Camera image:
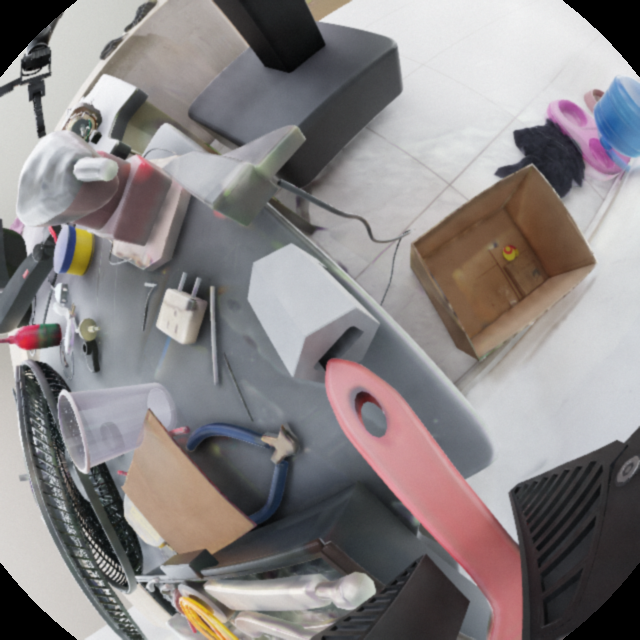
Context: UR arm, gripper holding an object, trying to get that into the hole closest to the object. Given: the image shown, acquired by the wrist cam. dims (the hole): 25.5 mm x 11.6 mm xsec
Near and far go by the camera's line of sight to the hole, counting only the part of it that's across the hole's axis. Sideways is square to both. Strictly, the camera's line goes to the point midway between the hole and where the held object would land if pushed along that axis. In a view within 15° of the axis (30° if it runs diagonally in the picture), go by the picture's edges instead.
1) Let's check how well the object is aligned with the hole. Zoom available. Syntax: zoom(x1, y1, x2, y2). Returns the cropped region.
zoom(240, 280, 490, 530)
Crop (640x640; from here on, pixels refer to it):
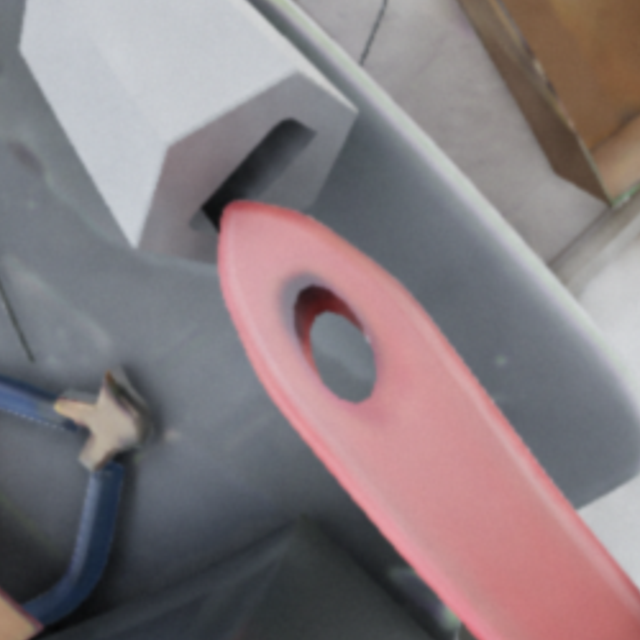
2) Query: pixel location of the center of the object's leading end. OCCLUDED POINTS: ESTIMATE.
(235, 214)
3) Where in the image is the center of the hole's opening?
(251, 179)
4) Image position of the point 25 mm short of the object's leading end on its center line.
(323, 325)
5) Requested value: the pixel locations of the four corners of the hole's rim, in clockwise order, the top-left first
(285, 113), (319, 133), (221, 237), (182, 226)
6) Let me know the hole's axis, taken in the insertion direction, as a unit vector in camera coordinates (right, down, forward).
[-0.49, -0.61, 0.62]
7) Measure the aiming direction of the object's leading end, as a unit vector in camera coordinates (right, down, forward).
[-0.49, -0.56, 0.67]
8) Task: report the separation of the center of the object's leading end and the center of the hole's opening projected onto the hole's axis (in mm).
3
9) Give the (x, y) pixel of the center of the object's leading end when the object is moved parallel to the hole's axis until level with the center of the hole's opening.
(225, 200)
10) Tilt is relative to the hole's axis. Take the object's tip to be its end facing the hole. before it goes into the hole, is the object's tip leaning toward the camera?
no
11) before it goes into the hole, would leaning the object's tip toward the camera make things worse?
no
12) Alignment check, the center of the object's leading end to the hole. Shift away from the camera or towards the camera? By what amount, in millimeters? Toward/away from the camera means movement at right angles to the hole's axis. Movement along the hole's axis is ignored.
0 mm
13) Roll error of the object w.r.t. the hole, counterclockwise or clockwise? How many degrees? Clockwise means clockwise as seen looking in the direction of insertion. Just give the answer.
23 deg clockwise
